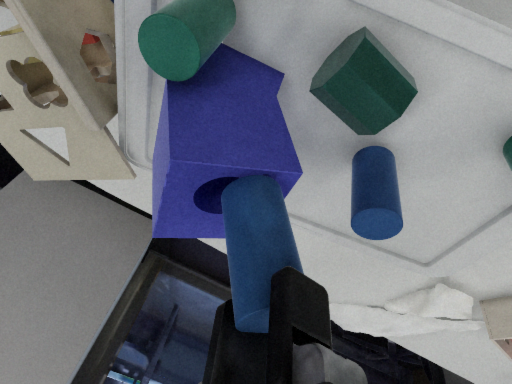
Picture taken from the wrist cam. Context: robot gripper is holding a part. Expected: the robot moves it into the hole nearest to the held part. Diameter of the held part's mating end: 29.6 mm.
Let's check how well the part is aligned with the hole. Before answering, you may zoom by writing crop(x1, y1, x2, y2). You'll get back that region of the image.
crop(150, 150, 340, 340)
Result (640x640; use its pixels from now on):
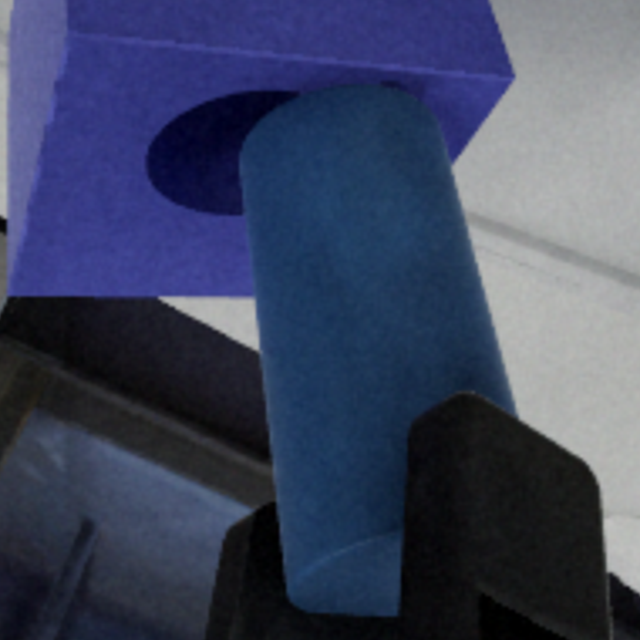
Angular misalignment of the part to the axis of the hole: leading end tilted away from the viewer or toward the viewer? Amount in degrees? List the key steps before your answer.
If it were straight, the part would be seen about 56° from end-on
It's seen about 52° from end-on
Its tail end leans 56 - 52 = 4° toward the viewer, so its leading end points away from the viewer
Answer: 4° away
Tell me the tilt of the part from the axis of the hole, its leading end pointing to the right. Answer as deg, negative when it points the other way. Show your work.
Leading end at (341, 150)
30 mm back along its center line: (376, 334)
If it were straight, that would be at (381, 340)
The difference has a component of 4.4 px to the left
At about 7.86 px/mm, that's 4.4 / 7.86 = 0.6 mm
Its tail end leans asin(0.6 / 30) = 1° that way, so its leading end points to the right
Answer: +1
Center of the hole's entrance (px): (253, 157)
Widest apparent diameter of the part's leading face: 205 px
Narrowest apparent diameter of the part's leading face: 126 px
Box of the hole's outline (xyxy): [146, 90, 358, 215]
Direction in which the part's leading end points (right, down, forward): [-0.16, -0.77, 0.62]
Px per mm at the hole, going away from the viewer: 4.0
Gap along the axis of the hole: 1.6 mm
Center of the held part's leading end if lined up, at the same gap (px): (255, 166)
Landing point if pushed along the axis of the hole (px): (339, 141)
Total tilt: 4°
